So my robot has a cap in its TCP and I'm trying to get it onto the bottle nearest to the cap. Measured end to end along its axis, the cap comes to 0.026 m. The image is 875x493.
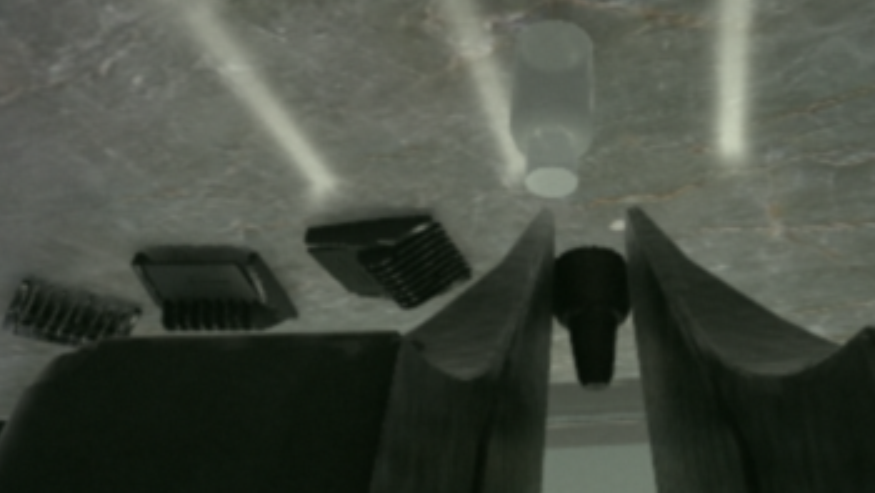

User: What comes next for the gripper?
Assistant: Move the cap 8.0 mm left and 2.7 mm closer to the camera. Then slide it straight on.
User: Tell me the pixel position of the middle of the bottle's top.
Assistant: (551, 182)
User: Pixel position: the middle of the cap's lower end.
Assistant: (589, 264)
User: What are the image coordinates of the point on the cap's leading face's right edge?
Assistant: (626, 263)
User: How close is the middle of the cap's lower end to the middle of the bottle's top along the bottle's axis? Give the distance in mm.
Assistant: 18.9 mm
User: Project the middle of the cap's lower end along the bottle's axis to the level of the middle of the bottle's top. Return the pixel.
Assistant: (587, 189)
